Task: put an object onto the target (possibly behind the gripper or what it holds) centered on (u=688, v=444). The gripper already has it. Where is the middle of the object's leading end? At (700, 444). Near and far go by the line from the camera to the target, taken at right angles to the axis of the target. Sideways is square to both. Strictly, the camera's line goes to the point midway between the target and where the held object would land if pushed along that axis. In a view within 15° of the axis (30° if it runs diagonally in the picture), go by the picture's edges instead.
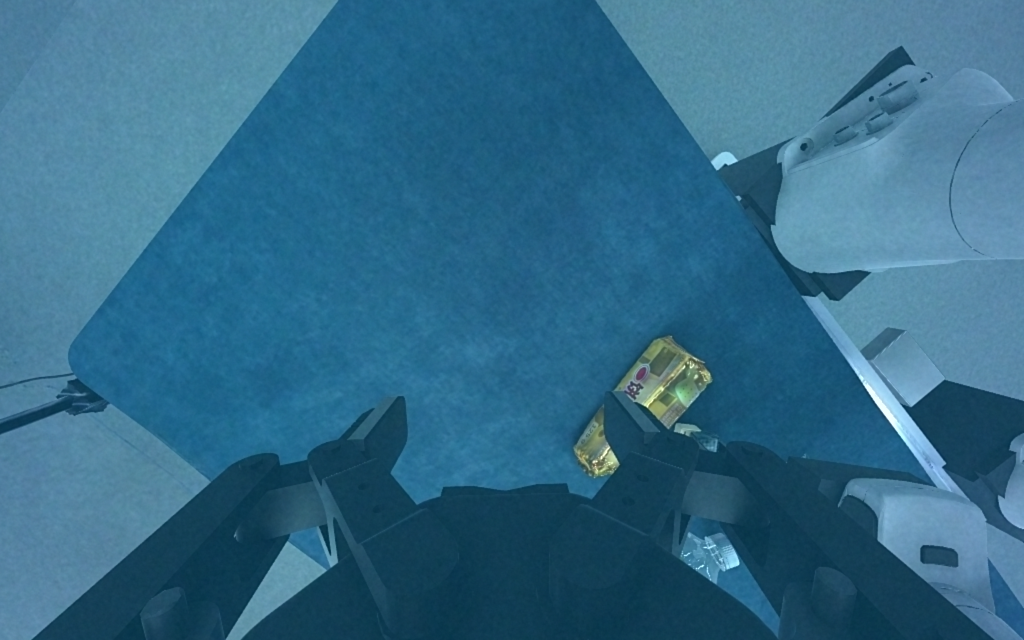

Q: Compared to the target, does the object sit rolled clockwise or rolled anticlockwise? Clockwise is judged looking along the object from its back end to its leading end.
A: Anticlockwise

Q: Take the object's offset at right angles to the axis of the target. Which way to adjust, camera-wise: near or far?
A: Near.

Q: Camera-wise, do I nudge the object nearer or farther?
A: nearer

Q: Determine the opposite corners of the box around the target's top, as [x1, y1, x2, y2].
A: [675, 428, 702, 460]

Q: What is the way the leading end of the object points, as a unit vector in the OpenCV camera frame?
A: [-0.01, -0.18, 0.98]

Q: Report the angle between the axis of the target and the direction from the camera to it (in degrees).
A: 40.8

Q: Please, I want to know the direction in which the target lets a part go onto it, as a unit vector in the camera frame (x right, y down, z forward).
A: [-0.02, -0.17, 0.98]

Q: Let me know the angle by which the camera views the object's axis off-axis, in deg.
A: 41.0

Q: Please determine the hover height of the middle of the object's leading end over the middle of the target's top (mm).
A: 2.7

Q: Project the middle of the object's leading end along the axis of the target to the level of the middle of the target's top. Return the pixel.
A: (698, 442)

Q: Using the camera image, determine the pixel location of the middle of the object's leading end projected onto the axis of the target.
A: (690, 446)
